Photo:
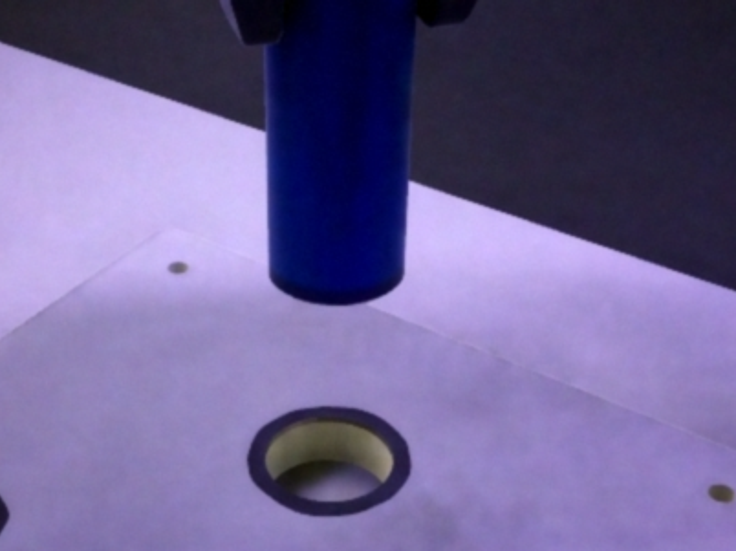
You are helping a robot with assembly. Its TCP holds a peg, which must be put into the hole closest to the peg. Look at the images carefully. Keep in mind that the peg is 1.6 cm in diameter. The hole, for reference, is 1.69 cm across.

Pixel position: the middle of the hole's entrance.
(328, 457)

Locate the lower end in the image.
(336, 274)

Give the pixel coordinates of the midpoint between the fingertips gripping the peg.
(353, 18)

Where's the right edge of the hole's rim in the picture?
(393, 459)

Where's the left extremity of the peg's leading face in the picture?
(268, 274)

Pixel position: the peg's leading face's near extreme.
(335, 308)

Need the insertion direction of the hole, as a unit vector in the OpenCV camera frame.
[0.03, 0.76, 0.65]

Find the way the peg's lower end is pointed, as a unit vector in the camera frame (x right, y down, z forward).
[0.03, 0.82, 0.58]

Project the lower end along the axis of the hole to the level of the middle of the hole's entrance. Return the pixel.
(331, 465)

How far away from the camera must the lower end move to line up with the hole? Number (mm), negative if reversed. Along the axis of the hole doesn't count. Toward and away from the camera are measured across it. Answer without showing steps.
2

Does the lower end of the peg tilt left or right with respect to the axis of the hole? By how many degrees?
right, 1 deg

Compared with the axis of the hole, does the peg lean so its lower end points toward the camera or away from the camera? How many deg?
toward, 6 deg

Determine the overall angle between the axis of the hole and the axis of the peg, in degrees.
6 deg
